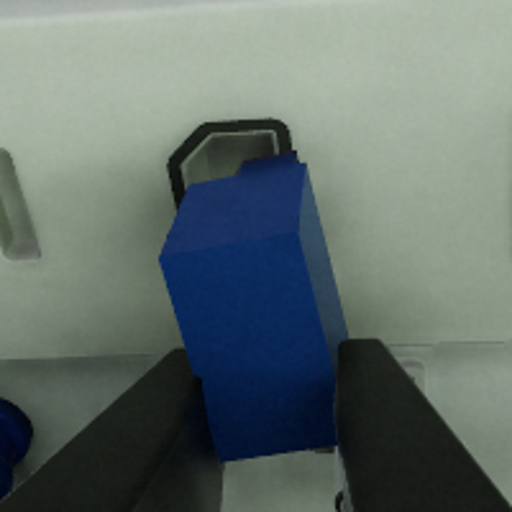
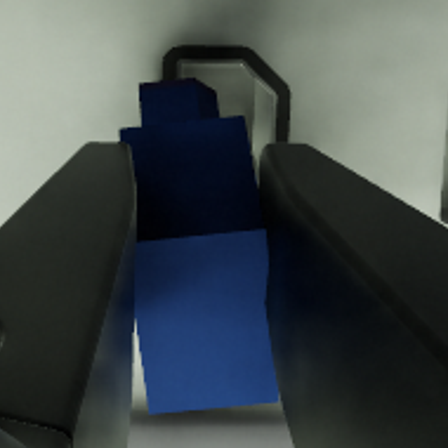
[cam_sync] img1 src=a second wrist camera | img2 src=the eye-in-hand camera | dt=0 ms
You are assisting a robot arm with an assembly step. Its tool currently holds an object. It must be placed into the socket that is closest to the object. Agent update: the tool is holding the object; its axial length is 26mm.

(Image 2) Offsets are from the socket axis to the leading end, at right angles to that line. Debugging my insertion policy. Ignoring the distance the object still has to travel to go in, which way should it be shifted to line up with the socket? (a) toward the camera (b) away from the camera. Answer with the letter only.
b
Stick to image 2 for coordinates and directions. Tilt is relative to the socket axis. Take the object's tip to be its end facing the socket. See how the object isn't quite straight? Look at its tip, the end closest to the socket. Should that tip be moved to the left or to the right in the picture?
Left
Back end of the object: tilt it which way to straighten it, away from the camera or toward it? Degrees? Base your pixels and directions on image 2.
Toward the camera, 14°
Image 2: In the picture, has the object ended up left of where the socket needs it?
Yes
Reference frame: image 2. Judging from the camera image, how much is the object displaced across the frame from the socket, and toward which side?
4.0 mm toward the left
